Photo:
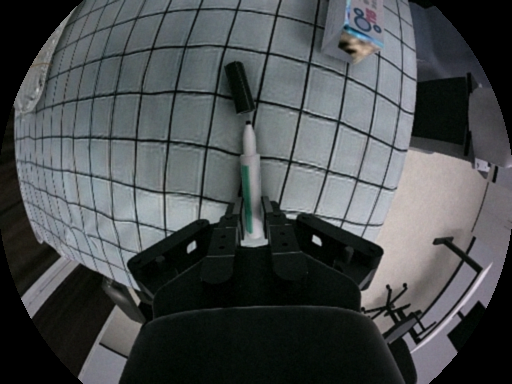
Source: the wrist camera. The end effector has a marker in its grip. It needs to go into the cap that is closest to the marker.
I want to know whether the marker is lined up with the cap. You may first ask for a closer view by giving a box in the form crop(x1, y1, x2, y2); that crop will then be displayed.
crop(210, 60, 310, 160)
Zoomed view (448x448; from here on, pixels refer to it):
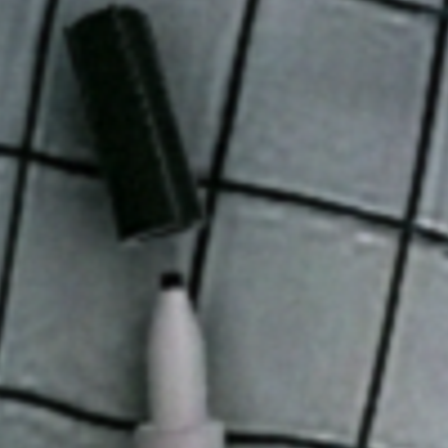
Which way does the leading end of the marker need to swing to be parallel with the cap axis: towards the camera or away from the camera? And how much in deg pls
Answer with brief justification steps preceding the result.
If it were straight, the marker would be seen about 86° from end-on
It's seen about 87° from end-on
Its rear end leans 87 - 86 = 1° away from the camera, so its leading end points towards the camera
Answer: Away, 1°
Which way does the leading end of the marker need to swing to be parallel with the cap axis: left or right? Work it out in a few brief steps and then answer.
Leading end at (171, 272)
20 mm back along its center line: (176, 384)
If it were straight, that would be at (199, 381)
The difference has a component of 23.1 px left
At about 5.68 px/mm, that's 23.1 / 5.68 = 4.1 mm
Its rear end leans asin(4.1 / 20) = 12° that way, so its leading end points right
Answer: Left
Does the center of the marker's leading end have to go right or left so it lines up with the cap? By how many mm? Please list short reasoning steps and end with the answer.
Leading end at (171, 272), cap at (163, 233)
Gap along the axis ≈ 7.0 mm
Pushed straight in, it lands at (161, 234)
Its miss has a component of 3.0 px left
Scale that way ≈ 5.79 px/mm
Offset = 3.0 / 5.79 = 0.5 mm
Answer: Right, 0.5 mm
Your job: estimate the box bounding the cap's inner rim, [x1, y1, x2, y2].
[135, 225, 192, 241]
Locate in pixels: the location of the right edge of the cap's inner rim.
(192, 226)
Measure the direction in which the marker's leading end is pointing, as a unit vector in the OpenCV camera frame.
[-0.05, -0.94, -0.34]
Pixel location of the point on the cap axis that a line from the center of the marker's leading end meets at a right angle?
(173, 271)
